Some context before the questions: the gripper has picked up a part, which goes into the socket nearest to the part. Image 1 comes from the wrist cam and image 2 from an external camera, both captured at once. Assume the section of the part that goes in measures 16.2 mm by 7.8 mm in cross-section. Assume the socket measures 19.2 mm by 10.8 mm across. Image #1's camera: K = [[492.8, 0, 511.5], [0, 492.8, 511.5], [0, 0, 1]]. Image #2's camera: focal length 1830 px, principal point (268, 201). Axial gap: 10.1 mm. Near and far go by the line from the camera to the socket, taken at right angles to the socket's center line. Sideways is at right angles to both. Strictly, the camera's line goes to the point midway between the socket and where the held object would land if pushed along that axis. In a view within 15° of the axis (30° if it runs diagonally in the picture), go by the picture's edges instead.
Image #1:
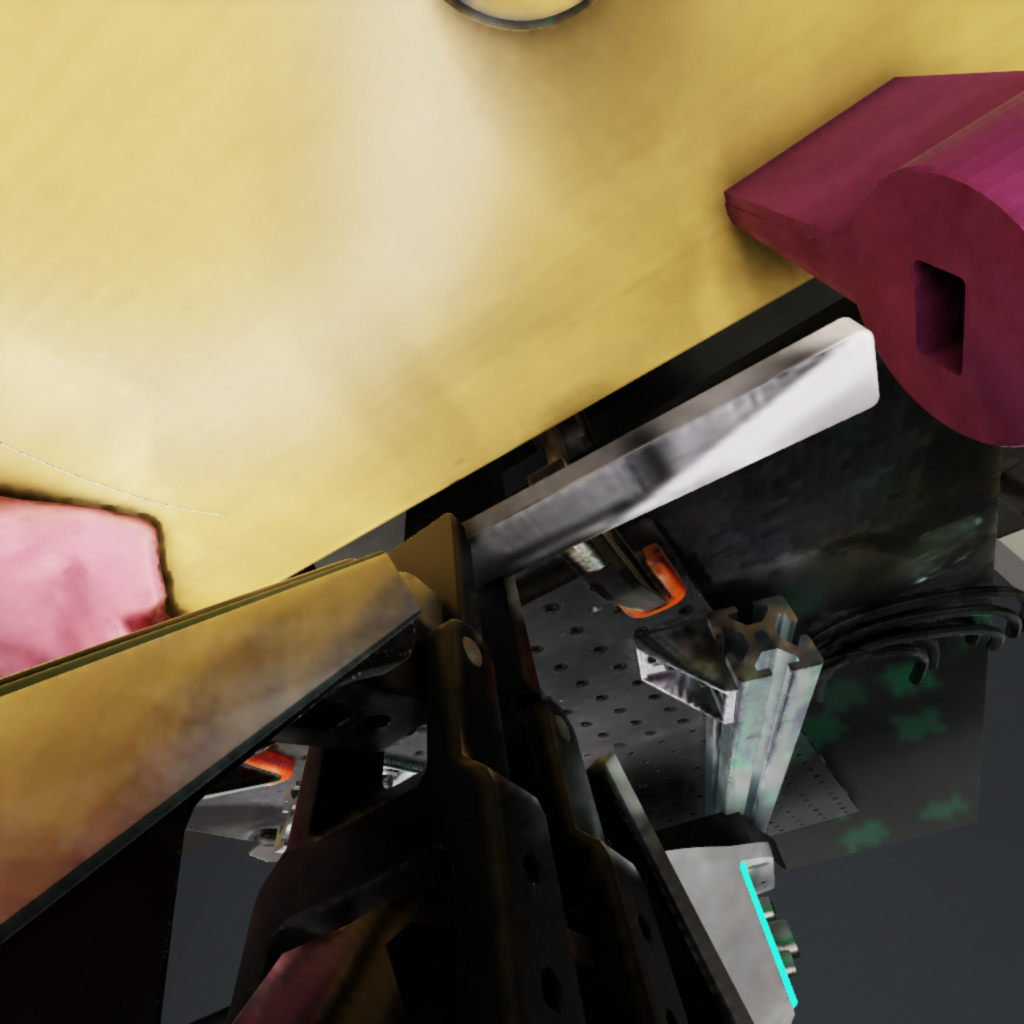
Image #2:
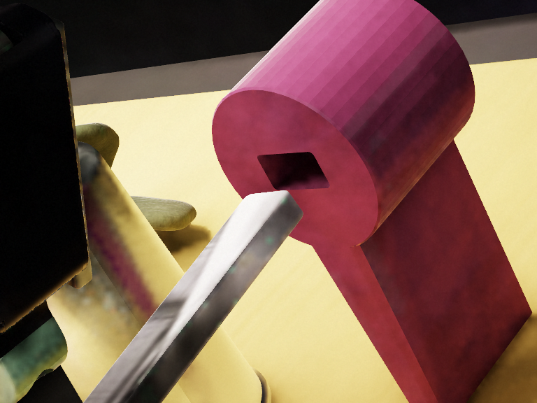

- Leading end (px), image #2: (277, 201)
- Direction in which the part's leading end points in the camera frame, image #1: [0.83, -0.43, -0.35]
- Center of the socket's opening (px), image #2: (293, 171)
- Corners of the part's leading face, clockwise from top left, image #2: (246, 193), (290, 185), (308, 210), (264, 217)
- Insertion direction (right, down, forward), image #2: [0.56, -0.61, 0.57]
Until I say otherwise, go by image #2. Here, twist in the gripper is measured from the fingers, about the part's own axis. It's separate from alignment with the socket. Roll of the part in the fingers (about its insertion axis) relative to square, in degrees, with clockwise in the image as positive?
2.2°
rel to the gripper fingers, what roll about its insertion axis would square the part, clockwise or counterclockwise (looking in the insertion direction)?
counterclockwise
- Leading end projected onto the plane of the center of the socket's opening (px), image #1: (931, 323)
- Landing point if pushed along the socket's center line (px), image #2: (300, 176)
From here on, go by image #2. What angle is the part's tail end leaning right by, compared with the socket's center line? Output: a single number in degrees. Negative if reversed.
3.6
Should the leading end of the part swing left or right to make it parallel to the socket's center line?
Right
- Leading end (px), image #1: (869, 356)
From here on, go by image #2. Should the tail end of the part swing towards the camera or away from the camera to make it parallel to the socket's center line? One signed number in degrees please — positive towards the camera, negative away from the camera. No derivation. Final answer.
0.3
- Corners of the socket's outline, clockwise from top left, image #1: (913, 257), (965, 279), (961, 378), (916, 350)
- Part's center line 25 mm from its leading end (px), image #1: (729, 426)
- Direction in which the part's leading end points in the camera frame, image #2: [0.51, -0.65, 0.56]
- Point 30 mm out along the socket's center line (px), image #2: (222, 248)
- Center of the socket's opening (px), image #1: (938, 319)
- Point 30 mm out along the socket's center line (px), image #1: (759, 412)
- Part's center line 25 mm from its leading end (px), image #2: (222, 272)
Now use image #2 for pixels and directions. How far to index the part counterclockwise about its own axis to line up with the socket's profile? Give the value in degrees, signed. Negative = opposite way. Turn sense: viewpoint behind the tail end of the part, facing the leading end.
-5.2
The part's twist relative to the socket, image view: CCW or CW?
CCW
